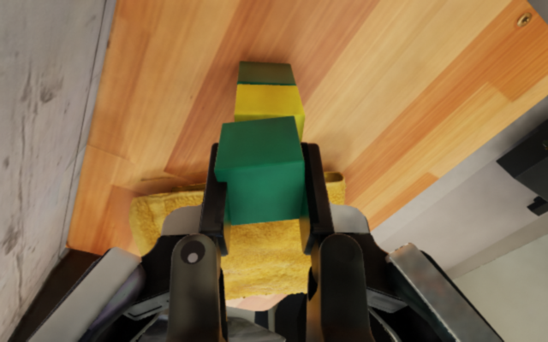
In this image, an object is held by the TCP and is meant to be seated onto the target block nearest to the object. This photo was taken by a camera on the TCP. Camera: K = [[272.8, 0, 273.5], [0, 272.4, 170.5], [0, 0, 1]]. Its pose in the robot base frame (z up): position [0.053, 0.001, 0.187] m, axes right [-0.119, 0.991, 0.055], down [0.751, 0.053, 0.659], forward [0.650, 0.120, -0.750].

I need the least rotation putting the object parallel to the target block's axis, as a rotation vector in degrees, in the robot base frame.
[0, 0, 0]
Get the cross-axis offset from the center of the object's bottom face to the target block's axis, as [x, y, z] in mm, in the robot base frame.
[-0.4, 2.9, 0.0]
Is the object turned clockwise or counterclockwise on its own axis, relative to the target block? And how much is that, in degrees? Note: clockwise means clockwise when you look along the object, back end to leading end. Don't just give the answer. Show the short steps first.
Across its leading end, its midline runs from (228, 151) to (295, 144)
Matched to the target block, that would run from (228, 147) to (295, 148)
So it's rolled about 8° counterclockwise
=> 8 deg counterclockwise
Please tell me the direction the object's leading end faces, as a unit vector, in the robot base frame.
[0.00, 0.00, -1.00]
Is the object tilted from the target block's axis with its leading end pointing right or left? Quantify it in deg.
0 deg
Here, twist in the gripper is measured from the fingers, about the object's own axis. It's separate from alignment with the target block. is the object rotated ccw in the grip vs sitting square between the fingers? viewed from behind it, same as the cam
yes
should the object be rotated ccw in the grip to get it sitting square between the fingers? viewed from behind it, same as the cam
no
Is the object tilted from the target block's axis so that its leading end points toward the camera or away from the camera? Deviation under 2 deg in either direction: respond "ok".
ok
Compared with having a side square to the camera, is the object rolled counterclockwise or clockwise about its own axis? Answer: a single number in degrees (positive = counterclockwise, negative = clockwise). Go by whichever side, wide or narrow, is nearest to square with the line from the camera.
+5
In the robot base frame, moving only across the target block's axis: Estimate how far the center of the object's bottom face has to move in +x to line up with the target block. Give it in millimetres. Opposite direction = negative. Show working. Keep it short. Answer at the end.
Move right ≈ 2.9 mm, along [-0.14, 0.99, 0.00]
Move away from the camera ≈ 0.0 mm, along [0.99, 0.14, 0.00]
x: 2.9 × -0.14 + 0.0 × 0.99 = -0.4 mm
=> -0.4
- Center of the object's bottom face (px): (262, 148)
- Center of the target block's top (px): (268, 144)
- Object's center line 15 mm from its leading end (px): (263, 170)
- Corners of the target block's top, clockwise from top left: (233, 113), (306, 115), (298, 169), (236, 169)
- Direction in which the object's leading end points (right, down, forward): [-0.05, -0.66, 0.75]
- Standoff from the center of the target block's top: 2.7 mm
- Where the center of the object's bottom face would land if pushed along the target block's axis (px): (262, 144)
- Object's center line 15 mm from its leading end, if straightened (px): (263, 170)
